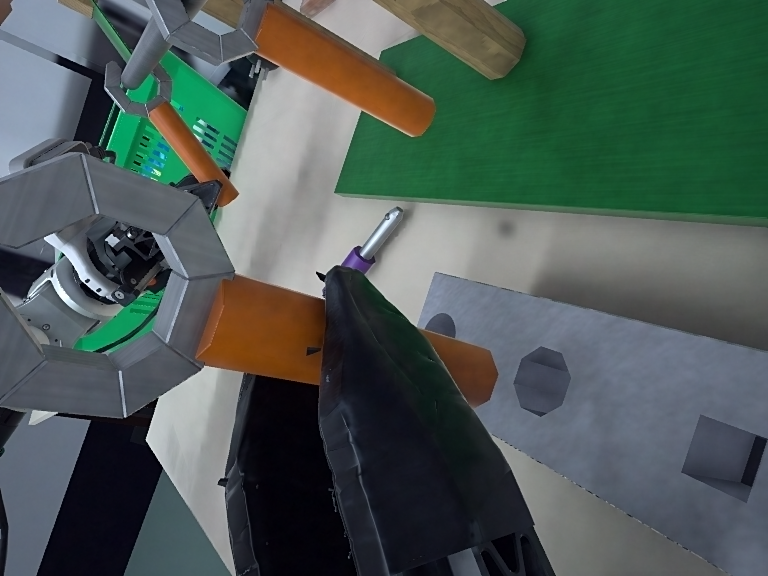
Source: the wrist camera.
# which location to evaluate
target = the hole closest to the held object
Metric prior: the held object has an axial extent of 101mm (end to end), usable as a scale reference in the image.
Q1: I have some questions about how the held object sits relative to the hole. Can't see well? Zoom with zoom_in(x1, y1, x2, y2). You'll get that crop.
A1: zoom_in(430, 290, 620, 480)
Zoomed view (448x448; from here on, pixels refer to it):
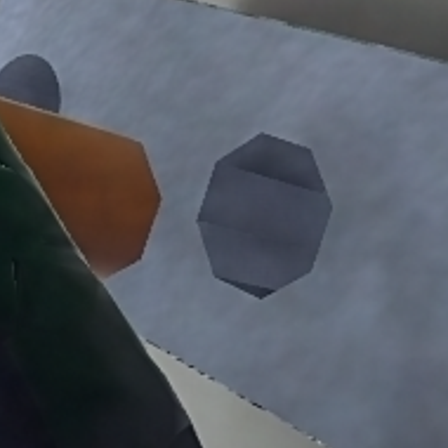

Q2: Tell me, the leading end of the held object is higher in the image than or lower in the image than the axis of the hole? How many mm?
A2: lower, 3 mm

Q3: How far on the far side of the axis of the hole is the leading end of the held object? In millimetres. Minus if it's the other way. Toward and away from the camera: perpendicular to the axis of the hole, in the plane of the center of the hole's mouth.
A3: -2

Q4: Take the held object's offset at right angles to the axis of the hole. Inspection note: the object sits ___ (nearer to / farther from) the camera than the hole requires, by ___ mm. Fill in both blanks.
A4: Nearer to, 2 mm

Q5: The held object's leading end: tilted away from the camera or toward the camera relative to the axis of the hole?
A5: away

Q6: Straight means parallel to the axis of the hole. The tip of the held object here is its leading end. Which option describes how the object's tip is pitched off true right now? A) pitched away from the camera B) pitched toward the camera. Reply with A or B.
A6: A

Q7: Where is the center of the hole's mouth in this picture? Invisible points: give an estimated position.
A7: (261, 214)

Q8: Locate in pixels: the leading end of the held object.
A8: (97, 204)

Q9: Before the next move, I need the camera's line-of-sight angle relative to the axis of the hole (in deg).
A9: 40 degrees

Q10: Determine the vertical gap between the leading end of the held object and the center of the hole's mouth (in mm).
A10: 27 mm

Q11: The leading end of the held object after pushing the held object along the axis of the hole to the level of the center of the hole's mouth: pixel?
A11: (268, 247)

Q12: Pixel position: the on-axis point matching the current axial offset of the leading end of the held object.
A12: (92, 168)

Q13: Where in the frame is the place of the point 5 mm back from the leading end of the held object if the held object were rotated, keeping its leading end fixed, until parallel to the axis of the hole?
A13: (61, 195)
